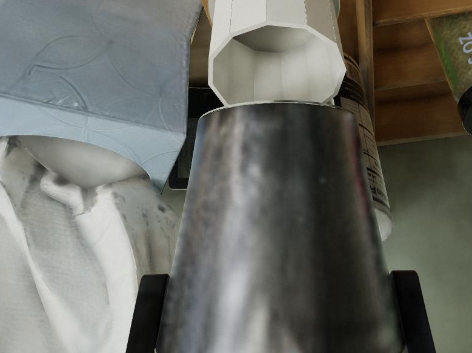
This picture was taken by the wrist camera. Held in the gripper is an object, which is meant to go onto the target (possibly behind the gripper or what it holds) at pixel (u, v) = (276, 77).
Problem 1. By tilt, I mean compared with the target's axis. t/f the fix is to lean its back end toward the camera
true

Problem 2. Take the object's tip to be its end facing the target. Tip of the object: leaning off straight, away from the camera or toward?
Toward

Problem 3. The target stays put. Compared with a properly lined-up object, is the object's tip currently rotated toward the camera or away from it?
The tip is rotated 25° toward the camera.

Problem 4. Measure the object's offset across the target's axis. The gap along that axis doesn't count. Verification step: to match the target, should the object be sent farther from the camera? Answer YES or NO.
NO
